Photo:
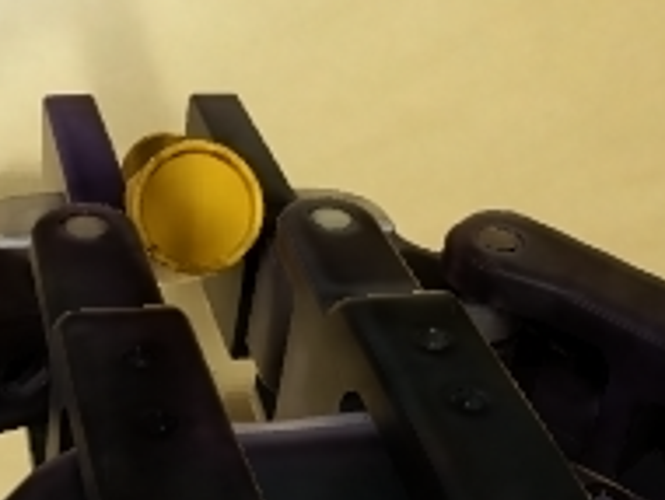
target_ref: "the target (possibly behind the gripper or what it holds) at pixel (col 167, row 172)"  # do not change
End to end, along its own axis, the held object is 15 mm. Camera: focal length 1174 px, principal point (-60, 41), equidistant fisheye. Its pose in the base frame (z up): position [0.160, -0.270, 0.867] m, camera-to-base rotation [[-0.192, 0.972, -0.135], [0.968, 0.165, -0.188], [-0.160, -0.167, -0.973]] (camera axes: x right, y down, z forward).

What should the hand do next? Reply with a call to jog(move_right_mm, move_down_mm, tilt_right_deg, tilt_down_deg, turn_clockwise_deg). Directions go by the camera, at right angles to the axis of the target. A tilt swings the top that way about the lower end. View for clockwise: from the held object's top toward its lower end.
jog(0.6, -8.3, -9, 6, 0)
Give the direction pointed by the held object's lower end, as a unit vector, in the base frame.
[0.13, -0.14, -0.98]
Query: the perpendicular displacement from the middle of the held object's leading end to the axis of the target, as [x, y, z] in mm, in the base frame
[-8.3, -1.0, 0.0]
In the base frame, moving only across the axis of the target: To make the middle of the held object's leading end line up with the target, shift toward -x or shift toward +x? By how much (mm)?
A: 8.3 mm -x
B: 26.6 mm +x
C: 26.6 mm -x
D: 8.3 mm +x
A
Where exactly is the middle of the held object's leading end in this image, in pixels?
(172, 223)
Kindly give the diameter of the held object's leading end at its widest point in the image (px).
122 px
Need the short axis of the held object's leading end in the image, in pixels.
119 px
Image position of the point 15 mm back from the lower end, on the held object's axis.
(198, 207)
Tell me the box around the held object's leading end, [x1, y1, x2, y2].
[111, 162, 231, 284]
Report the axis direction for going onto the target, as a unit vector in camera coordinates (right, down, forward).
[0.16, 0.17, 0.97]
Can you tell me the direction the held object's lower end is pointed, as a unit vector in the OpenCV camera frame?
[-0.01, 0.27, 0.96]
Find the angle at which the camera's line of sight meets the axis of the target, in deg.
4 degrees
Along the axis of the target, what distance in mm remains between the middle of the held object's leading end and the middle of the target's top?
Can't tell exactly when looking along the axis: probably 21 to 40 mm. A look from the side would settle it.
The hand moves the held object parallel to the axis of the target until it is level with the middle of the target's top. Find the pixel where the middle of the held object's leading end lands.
(164, 226)
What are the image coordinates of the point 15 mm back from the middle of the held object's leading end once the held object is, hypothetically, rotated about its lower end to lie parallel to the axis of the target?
(177, 221)
